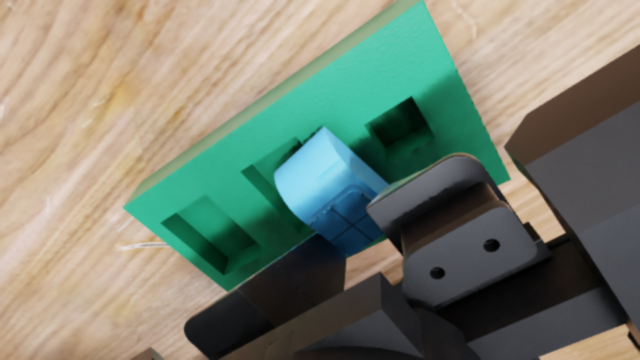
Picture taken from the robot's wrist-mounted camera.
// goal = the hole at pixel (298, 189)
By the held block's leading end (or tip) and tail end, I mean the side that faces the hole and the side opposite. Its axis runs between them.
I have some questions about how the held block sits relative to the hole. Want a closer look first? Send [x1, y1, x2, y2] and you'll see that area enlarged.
[210, 20, 500, 310]
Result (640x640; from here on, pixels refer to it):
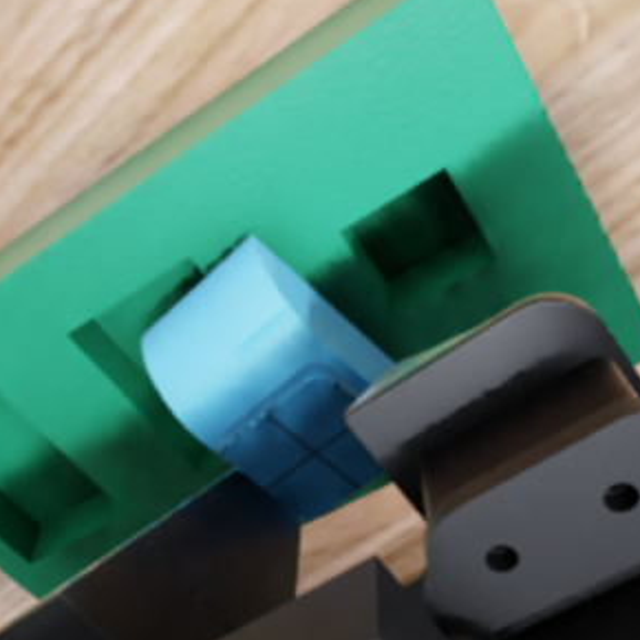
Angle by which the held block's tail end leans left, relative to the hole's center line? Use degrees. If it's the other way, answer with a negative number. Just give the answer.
-0.9
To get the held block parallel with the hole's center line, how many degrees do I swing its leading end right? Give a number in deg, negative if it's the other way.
+0.9
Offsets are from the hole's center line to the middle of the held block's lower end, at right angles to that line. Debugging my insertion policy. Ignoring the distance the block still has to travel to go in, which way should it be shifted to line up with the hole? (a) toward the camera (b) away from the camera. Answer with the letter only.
b
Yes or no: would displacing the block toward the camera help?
No
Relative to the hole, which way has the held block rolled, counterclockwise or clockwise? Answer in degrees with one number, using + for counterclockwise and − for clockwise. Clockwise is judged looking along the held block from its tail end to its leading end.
+10.5
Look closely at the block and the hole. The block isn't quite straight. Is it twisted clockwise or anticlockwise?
anticlockwise
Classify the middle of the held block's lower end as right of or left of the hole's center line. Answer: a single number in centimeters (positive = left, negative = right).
-1.81
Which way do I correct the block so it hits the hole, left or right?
left
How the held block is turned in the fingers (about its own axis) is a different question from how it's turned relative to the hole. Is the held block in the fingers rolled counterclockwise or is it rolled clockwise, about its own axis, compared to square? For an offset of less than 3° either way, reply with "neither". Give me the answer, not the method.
counterclockwise
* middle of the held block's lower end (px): (279,357)
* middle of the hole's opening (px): (195,375)
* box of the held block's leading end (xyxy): [141, 233, 412, 460]
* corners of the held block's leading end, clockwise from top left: (141,335), (252,233), (412,378), (302,460)
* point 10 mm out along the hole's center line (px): (193,401)
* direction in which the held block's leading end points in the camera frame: [-0.01, -0.55, 0.83]
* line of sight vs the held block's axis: 34.0°
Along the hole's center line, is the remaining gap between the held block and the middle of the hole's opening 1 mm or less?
no
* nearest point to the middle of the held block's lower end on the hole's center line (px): (192,405)
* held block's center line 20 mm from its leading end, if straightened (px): (283,417)
